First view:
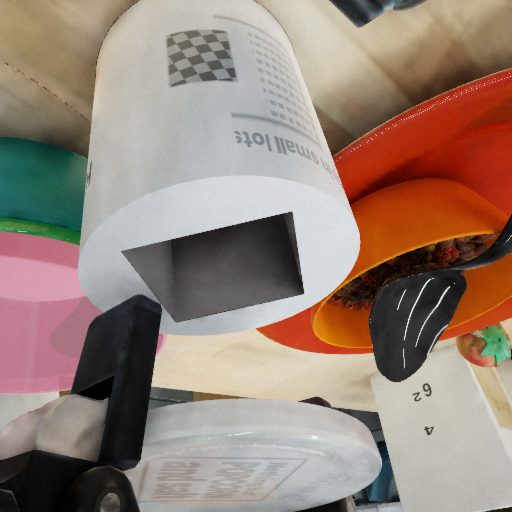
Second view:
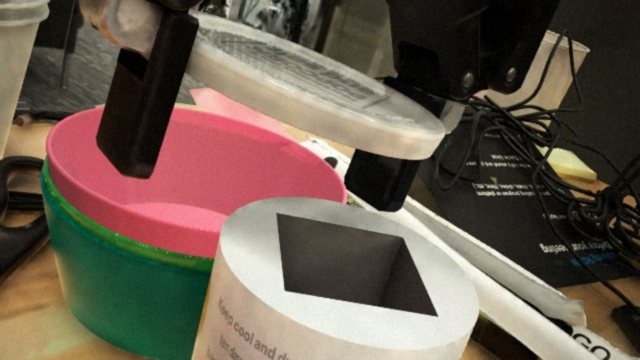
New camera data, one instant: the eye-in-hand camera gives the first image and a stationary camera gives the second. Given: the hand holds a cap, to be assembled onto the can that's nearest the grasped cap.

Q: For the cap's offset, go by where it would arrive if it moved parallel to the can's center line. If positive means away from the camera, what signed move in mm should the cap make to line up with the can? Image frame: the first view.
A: -27 mm

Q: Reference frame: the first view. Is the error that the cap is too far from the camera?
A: Yes

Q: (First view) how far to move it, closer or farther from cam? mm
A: closer, 27 mm

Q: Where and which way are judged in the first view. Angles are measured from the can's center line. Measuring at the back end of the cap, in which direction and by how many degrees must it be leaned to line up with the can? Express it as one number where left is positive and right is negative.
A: -5°

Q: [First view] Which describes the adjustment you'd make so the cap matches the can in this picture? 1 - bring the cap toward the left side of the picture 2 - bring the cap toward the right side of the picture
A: 2

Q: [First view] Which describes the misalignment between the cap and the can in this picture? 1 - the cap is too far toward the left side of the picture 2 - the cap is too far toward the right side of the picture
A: 1

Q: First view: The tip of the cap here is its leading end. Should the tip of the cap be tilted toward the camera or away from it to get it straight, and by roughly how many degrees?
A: Toward the camera, 7°
